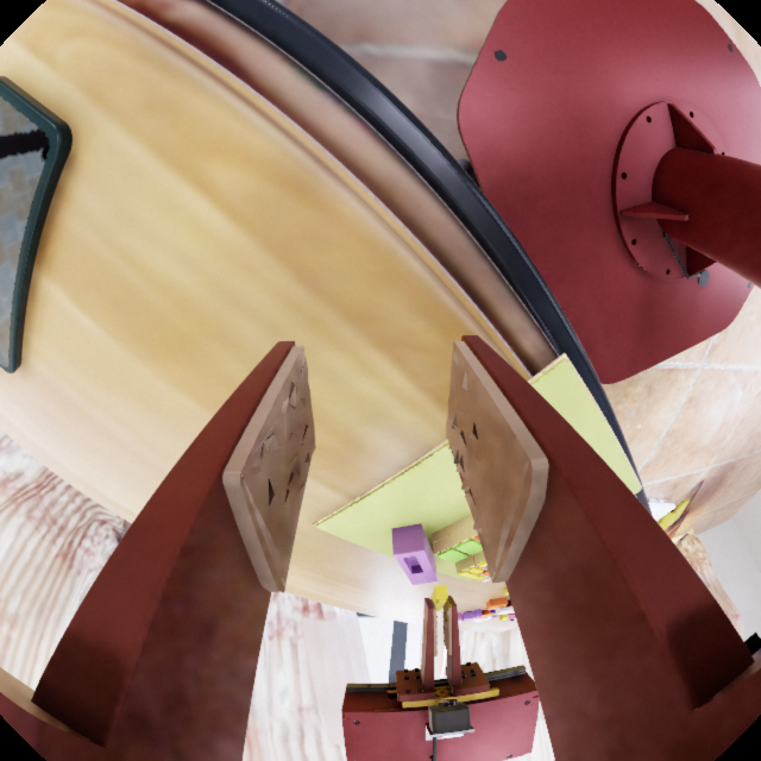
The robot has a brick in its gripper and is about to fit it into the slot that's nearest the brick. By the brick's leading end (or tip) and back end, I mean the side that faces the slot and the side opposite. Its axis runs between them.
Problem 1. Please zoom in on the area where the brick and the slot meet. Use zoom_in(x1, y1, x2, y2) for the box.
zoom_in(370, 500, 490, 620)
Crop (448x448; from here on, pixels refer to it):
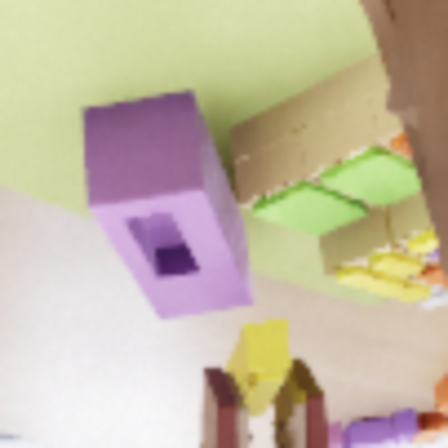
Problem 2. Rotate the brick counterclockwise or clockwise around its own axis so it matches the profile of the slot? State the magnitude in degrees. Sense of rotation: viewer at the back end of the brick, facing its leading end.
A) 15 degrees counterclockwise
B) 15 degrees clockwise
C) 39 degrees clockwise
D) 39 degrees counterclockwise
A
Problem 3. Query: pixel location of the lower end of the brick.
(253, 346)
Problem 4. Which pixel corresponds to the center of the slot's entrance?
(163, 247)
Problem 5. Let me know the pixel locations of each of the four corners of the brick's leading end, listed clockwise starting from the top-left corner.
(244, 323), (285, 319), (262, 366), (224, 369)
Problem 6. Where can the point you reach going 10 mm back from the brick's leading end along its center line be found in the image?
(259, 393)
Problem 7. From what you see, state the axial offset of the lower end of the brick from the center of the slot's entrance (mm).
18.1 mm
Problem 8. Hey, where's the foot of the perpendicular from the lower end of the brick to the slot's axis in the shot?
(171, 332)
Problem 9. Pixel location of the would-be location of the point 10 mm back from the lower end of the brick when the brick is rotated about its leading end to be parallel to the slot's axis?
(259, 392)
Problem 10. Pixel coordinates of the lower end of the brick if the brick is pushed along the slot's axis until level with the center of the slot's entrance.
(243, 264)
